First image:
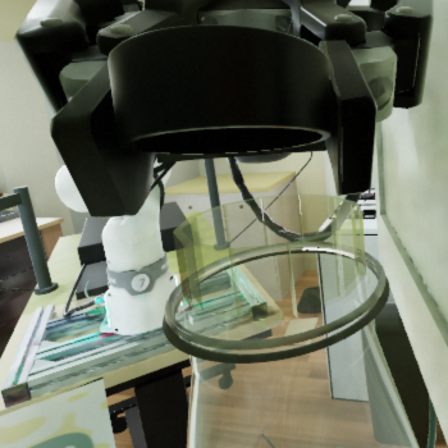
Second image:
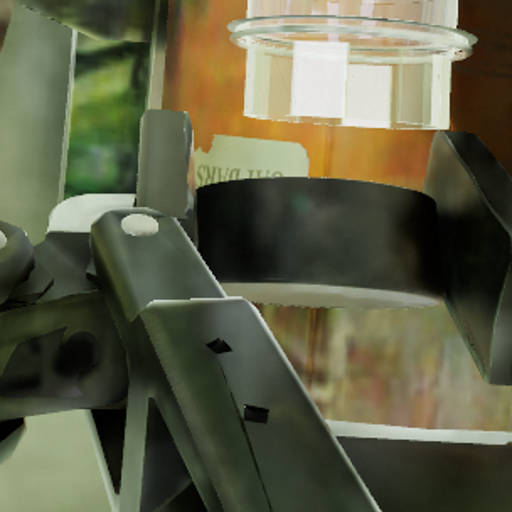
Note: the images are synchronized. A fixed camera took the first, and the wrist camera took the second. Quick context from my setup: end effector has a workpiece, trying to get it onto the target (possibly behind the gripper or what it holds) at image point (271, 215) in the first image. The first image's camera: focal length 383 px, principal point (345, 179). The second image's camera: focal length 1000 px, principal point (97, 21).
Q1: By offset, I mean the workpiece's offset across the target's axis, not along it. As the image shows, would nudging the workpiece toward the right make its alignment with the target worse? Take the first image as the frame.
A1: No

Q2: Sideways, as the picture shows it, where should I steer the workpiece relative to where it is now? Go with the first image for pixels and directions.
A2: Further right

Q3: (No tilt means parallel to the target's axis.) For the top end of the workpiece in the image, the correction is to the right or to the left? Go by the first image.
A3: left

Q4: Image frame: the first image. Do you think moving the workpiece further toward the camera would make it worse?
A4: No

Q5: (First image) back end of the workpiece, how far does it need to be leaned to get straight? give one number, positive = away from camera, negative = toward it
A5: -12°
